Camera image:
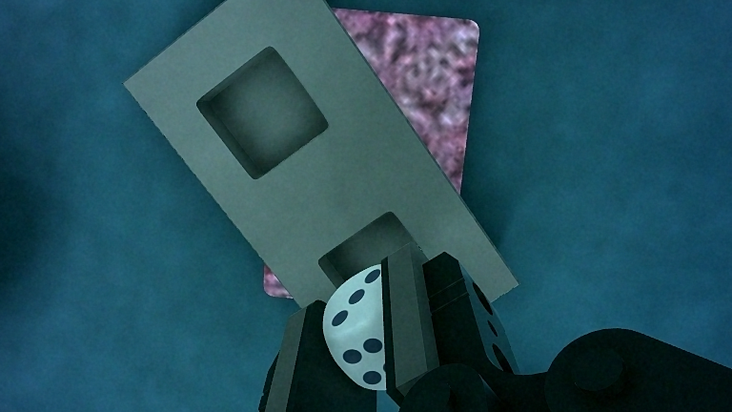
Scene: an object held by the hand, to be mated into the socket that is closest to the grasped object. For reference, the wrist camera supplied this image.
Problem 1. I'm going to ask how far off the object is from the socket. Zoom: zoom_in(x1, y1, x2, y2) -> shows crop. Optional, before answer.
zoom_in(280, 200, 490, 410)
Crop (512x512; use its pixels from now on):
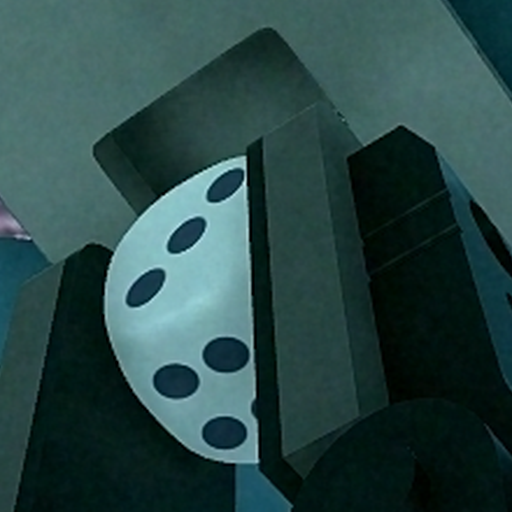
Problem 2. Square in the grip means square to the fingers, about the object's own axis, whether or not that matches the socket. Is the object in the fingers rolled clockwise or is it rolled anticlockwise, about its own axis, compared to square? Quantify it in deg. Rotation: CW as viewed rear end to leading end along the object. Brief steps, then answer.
Across its leading end, its midline runs from (164, 286) to (326, 192)
Square in the fingers, that would run from (165, 287) to (325, 191)
So it's rolled about 1° clockwise
Final answer: 1° clockwise
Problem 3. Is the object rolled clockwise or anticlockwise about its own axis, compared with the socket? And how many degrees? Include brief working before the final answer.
Across its leading end, its midline runs from (164, 286) to (326, 192)
Matched to the socket, that would run from (165, 287) to (326, 192)
So it's rolled about 0°
Final answer: 0°
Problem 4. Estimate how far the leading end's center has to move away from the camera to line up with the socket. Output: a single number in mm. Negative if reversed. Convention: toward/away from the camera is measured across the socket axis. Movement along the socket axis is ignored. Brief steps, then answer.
Leading end at (244, 240), socket at (243, 172)
Gap along the axis ≈ 18.4 mm
Pushed straight in, it lands at (241, 170)
Its miss has a component of 2.8 px nearer to the camera
Scale that way ≈ 9.16 px/mm
Offset = 2.8 / 9.16 = 0.3 mm
Final answer: 0.3
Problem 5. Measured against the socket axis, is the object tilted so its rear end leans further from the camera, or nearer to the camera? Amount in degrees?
14° further
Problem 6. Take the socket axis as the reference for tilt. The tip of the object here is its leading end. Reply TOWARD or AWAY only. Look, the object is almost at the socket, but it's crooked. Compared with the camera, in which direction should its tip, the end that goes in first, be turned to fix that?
AWAY
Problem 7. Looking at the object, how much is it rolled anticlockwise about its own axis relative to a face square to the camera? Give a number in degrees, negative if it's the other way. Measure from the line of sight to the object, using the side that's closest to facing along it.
31
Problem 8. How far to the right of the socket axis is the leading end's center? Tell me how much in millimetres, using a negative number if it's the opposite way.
-0.2
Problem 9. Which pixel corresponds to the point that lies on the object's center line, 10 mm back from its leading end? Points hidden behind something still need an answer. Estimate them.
(248, 313)
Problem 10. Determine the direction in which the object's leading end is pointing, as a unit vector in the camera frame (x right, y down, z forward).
[-0.01, -0.44, 0.90]
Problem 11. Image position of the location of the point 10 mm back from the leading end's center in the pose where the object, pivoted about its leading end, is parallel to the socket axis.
(246, 289)
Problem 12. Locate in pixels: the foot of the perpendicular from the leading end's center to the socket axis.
(246, 243)
